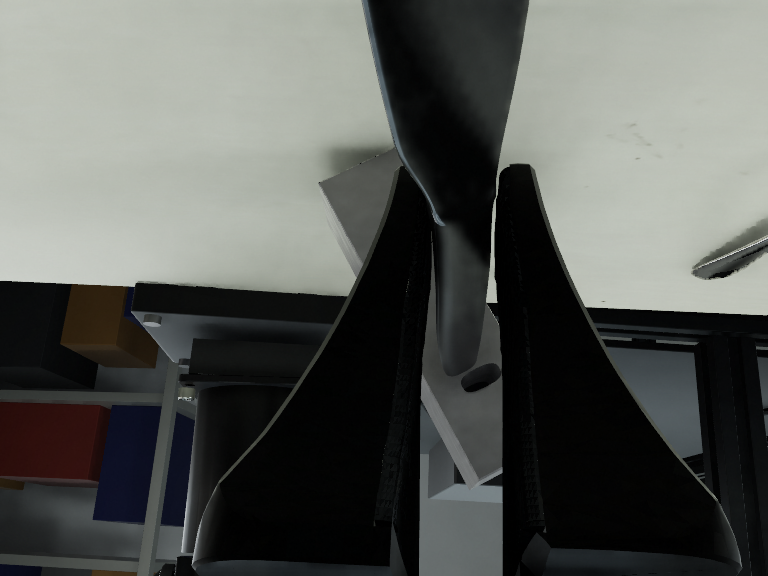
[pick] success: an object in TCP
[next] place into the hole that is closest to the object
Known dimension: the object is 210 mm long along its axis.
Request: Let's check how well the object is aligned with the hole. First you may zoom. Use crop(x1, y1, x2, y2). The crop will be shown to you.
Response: crop(360, 290, 520, 450)
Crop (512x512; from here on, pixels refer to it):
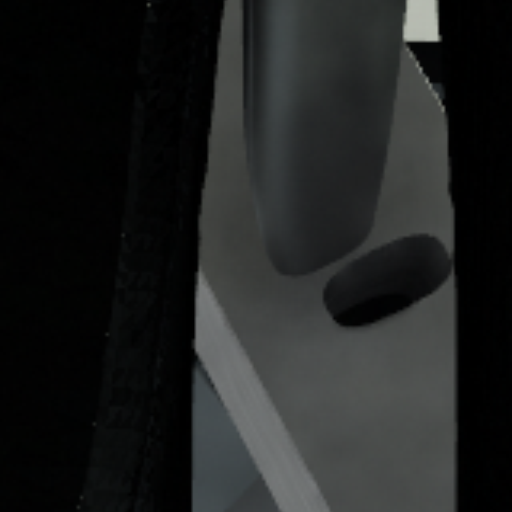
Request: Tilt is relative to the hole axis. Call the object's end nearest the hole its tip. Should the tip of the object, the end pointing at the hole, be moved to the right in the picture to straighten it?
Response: No
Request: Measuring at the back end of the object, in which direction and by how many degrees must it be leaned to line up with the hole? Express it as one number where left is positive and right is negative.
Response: -4°
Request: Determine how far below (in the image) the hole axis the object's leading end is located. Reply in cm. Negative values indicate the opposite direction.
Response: -0.2
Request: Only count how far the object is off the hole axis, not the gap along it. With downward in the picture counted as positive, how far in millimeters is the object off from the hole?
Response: -2 mm
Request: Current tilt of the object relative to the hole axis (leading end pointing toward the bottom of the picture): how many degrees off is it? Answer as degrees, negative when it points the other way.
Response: 0
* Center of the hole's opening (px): [387, 279]
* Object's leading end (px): [319, 243]
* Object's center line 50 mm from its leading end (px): [320, 76]
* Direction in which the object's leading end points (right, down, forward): [0.09, 0.33, 0.94]
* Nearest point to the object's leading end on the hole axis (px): [392, 267]
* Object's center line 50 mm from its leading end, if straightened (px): [368, 76]
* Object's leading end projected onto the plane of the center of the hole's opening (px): [315, 255]
